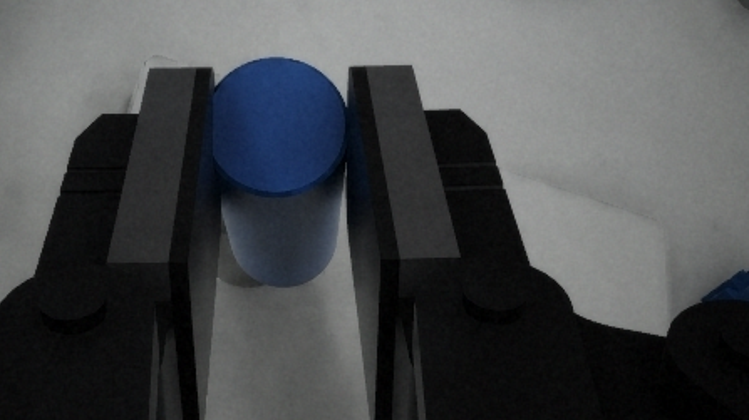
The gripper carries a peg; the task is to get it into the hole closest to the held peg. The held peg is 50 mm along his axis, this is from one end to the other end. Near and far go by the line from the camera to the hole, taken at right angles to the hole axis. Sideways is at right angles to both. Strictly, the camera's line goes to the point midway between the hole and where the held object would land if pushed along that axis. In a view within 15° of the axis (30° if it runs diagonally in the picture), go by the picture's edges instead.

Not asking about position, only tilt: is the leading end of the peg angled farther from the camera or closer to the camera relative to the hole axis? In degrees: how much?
Farther, 22°

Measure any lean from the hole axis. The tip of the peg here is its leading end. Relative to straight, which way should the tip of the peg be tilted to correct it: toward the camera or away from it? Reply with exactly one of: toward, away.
toward

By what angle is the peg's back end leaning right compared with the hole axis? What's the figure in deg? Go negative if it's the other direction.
-9

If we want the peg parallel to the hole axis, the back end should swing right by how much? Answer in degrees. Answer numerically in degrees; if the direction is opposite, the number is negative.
9

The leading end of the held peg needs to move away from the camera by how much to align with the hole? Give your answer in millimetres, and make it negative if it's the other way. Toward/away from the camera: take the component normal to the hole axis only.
7.2

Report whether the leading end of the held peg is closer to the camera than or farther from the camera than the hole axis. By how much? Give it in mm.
Closer, 7.2 mm

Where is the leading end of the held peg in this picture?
(283, 235)

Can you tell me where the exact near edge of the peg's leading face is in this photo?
(258, 282)

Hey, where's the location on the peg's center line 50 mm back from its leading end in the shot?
(278, 125)

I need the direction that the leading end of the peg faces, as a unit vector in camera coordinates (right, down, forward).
[-0.03, 0.30, 0.95]

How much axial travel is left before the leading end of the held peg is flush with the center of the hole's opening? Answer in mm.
19.1 mm

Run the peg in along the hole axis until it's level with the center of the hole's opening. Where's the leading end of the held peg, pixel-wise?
(248, 288)

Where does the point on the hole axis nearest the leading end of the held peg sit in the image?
(277, 184)
